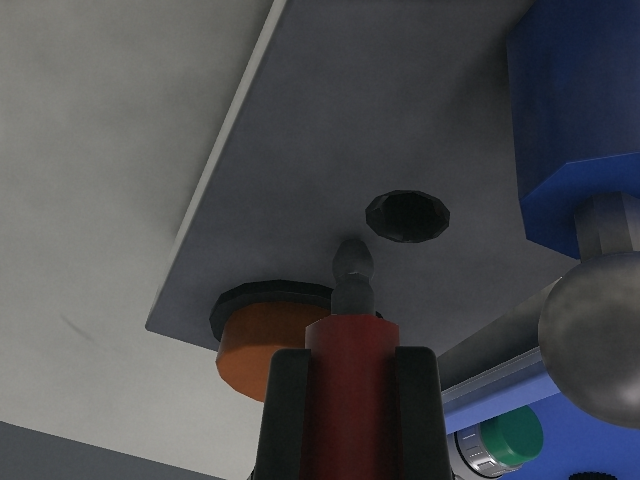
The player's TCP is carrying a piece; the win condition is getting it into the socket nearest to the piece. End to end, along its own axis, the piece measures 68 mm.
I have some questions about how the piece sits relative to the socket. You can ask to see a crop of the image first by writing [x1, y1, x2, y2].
[210, 160, 460, 410]
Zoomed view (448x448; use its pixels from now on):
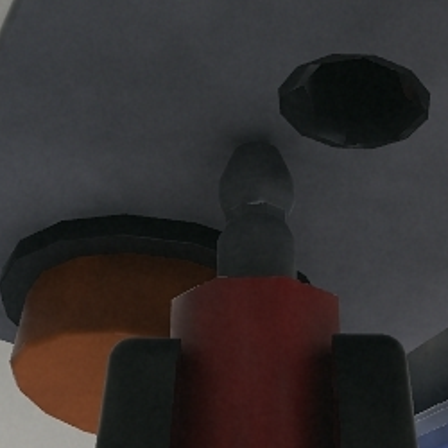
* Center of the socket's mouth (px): [353, 103]
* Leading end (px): [256, 151]
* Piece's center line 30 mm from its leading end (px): [256, 429]
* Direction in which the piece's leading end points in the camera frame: [0.03, -0.85, 0.52]
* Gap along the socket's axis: 1 mm
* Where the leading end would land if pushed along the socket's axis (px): [257, 143]

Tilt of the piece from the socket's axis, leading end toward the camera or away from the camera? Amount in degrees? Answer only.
Toward, 5.3°

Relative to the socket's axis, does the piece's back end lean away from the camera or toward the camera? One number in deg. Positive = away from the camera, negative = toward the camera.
5.3

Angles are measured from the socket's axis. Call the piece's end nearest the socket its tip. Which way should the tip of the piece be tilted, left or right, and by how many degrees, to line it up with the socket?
Right, 6.1 degrees

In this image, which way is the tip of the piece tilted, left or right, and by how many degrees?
Left, 6.1 degrees

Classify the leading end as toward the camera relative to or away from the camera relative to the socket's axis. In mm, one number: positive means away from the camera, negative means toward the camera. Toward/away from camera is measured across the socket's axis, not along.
8

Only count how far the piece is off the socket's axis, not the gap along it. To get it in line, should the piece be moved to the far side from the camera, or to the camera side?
To the camera side, 8 mm.

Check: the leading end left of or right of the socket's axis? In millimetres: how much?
Left, 10 mm

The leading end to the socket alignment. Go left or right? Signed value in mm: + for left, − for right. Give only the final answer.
-10
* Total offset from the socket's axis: 13 mm
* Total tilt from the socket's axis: 8.1°
